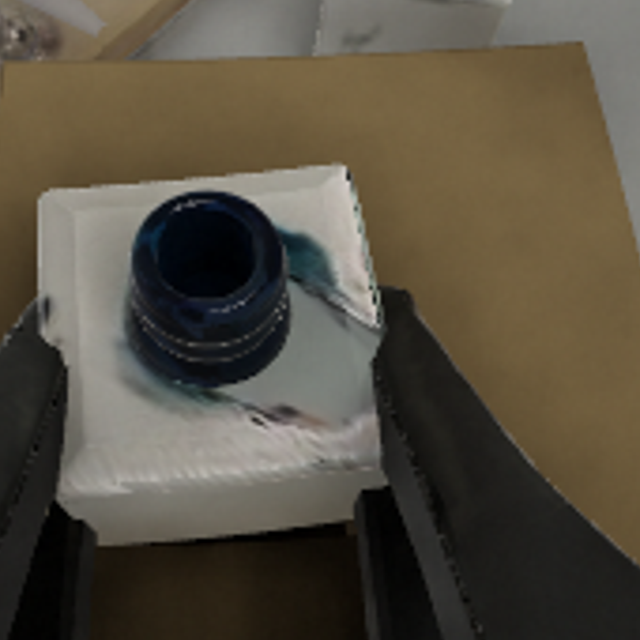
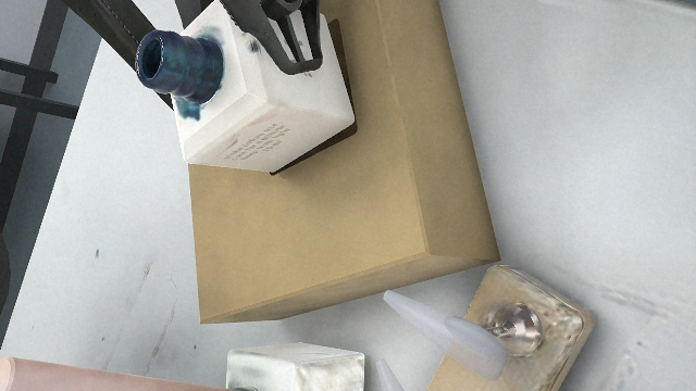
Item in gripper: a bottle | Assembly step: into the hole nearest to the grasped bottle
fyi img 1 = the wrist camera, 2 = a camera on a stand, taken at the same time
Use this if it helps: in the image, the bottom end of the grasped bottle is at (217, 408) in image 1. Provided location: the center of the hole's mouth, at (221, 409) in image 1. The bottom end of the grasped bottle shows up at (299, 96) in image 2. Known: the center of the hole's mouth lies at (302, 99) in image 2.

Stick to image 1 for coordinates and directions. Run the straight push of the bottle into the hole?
Not yet. Swing the bottle's tail end 5 degrees down in the image, pivoting on its leading end. Turn it 4 degrees clockwise, as seen from its tail end. Then push it straight in.

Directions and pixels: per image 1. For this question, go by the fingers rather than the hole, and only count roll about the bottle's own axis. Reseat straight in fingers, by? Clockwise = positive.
+6°

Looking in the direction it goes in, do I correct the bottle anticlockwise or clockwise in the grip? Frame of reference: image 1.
clockwise
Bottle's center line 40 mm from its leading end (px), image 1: (206, 256)
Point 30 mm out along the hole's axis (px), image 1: (222, 335)
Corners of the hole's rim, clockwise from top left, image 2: (257, 73), (338, 16), (358, 132), (270, 177)
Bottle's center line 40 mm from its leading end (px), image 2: (154, 59)
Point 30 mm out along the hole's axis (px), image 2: (200, 65)
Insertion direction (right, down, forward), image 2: [0.67, 0.12, 0.73]
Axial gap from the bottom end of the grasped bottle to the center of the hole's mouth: 2 mm
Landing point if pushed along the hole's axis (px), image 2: (304, 98)
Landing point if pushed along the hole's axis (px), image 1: (217, 411)
